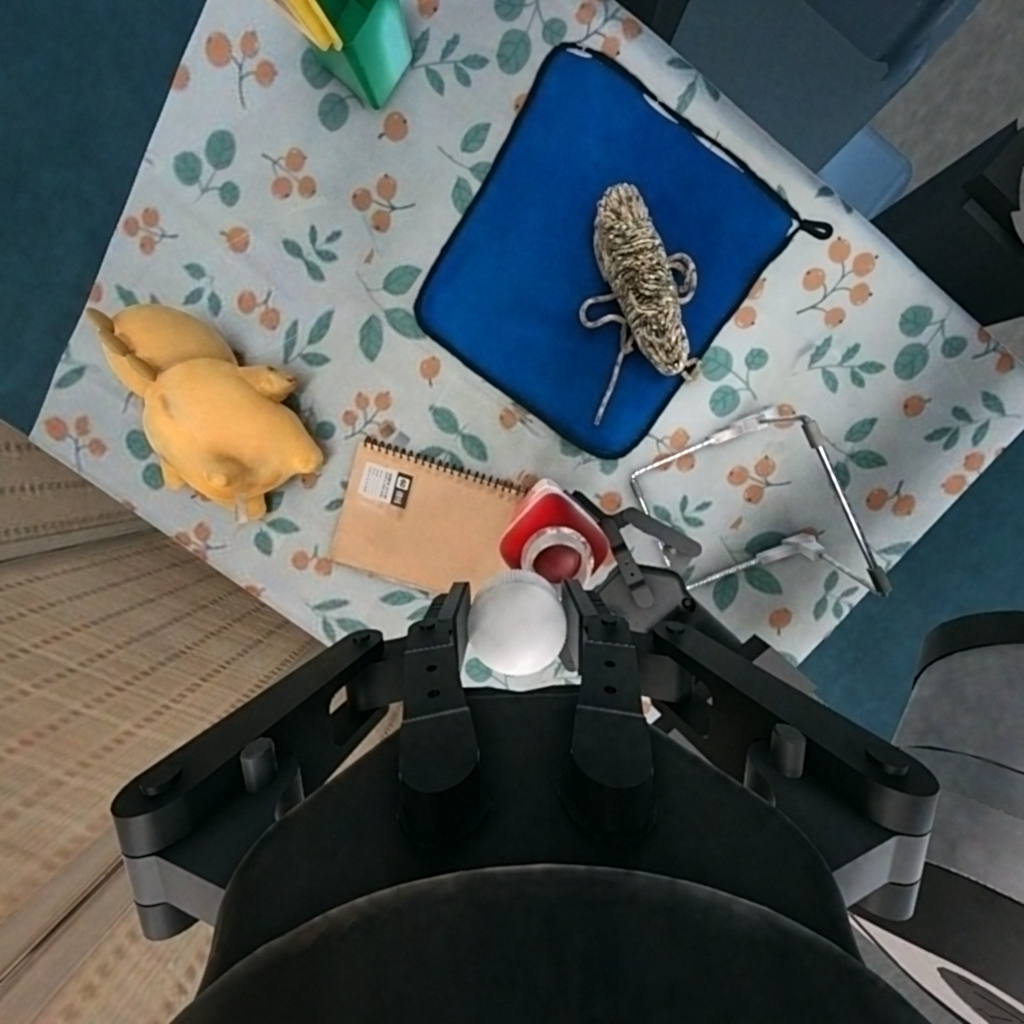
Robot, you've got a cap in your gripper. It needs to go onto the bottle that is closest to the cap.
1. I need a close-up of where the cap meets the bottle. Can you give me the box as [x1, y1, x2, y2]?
[410, 510, 660, 760]
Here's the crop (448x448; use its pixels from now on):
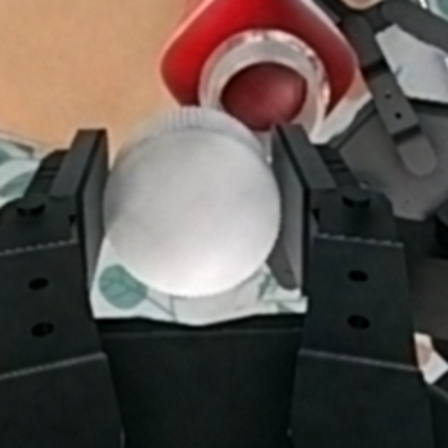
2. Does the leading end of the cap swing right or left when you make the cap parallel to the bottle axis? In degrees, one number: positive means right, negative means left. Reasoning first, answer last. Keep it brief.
Leading end at (190, 186)
10 mm back along its center line: (191, 202)
If it were straight, that would be at (189, 205)
The difference has a component of 2.6 px right
At about 4.26 px/mm, that's 2.6 / 4.26 = 0.6 mm
Its tail end leans asin(0.6 / 10) = 3° that way, so its leading end points left
Answer: 3
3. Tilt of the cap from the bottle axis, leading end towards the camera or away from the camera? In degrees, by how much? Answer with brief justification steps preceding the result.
If it were straight, the cap would be seen about 25° from end-on
It's seen about 21° from end-on
Its tail end leans 25 - 21 = 4° towards the camera, so its leading end points away from the camera
Answer: Away, 4°
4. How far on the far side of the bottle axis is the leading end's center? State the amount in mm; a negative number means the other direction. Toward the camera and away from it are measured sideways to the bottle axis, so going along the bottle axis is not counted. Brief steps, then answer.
Leading end at (190, 186), bottle at (267, 110)
Gap along the axis ≈ 29.1 mm
Pushed straight on, it lands at (195, 142)
Its miss has a component of 29.0 px away from the camera
Scale that way ≈ 3.27 px/mm
Offset = 29.0 / 3.27 = 8.9 mm
Answer: 8.9
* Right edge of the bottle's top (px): (325, 107)
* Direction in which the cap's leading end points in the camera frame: [0.00, -0.10, 1.00]
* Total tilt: 5°
